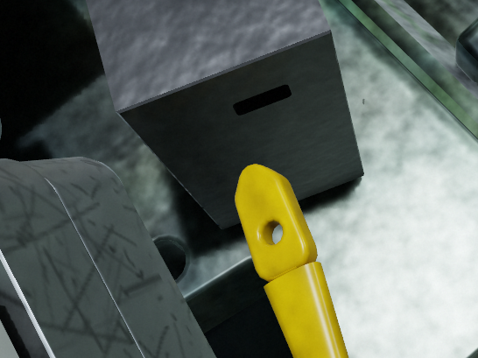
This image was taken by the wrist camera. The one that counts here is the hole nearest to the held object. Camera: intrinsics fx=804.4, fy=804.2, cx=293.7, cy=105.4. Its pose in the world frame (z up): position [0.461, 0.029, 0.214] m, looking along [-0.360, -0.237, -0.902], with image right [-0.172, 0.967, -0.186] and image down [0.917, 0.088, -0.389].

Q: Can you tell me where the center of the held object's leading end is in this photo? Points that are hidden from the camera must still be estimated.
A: [253, 167]
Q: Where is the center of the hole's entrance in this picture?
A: [262, 100]
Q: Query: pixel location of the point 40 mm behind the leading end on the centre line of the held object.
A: [312, 331]
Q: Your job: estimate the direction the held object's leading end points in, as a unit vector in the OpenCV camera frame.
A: [-0.34, -0.84, 0.42]
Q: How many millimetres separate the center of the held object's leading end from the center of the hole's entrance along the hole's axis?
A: 16.6 mm
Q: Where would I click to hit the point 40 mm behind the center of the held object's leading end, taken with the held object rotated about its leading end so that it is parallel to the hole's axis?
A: [309, 332]
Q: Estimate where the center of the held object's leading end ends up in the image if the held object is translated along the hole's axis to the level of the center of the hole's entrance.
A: [232, 107]
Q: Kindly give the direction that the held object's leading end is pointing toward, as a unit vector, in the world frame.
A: [-0.87, -0.50, 0.01]
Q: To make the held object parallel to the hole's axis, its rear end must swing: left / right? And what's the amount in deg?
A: left, 0.9°
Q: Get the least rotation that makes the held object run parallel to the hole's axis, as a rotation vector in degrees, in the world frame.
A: [0, 0, -1]
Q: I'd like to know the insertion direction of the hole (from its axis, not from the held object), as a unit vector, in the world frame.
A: [-0.87, -0.49, 0.00]
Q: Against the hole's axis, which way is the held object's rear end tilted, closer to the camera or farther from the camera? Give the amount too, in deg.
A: farther, 0.3°
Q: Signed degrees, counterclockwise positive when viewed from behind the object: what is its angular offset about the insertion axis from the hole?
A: +19.2
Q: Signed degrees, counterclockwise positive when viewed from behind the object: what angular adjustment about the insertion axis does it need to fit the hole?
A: -19.2
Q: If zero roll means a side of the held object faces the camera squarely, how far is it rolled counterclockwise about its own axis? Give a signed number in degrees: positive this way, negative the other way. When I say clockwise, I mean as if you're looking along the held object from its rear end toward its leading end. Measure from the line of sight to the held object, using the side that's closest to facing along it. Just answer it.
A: 23.5
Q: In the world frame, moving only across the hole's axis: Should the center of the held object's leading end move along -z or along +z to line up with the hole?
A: -z
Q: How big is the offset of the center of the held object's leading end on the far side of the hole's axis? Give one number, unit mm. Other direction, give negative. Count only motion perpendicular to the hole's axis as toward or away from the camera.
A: -1.7
